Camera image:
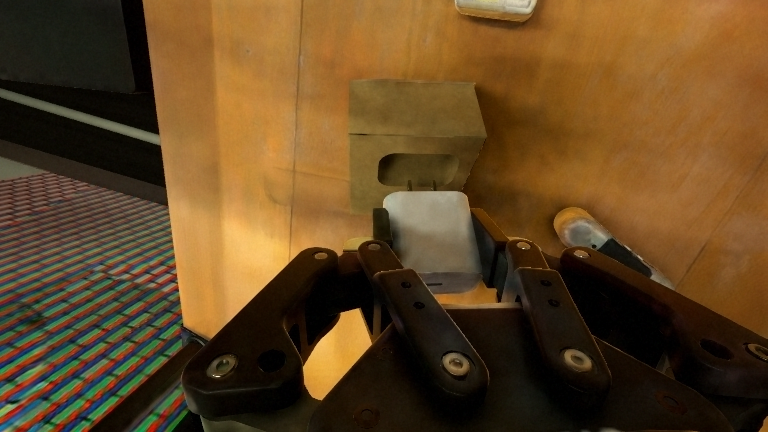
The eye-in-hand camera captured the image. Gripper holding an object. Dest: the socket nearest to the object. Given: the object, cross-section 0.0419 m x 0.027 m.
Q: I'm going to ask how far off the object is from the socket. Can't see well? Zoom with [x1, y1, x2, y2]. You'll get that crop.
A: [290, 100, 540, 350]
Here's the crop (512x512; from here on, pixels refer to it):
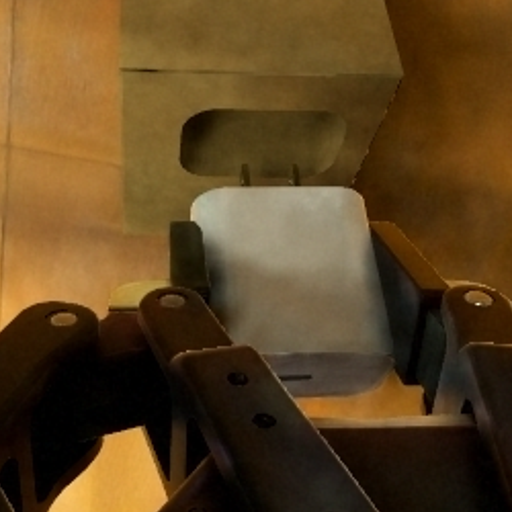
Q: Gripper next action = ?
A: Shift the object 1 mm left. Then guide it straight in.
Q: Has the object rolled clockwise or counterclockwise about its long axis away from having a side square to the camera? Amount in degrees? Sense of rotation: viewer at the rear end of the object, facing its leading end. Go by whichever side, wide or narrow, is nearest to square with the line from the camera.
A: Clockwise, 12 deg
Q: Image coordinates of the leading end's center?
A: [268, 167]
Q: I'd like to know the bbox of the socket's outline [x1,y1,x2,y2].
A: [179, 109, 346, 177]
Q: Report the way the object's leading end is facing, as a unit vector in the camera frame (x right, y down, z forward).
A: [-0.04, -0.84, 0.54]
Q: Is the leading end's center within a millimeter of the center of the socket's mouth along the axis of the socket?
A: No
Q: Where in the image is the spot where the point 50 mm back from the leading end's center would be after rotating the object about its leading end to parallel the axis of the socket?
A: [289, 347]
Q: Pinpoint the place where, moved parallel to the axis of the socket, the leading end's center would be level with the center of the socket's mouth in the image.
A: [265, 144]
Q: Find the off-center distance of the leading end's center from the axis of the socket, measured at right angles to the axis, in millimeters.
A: 1 mm
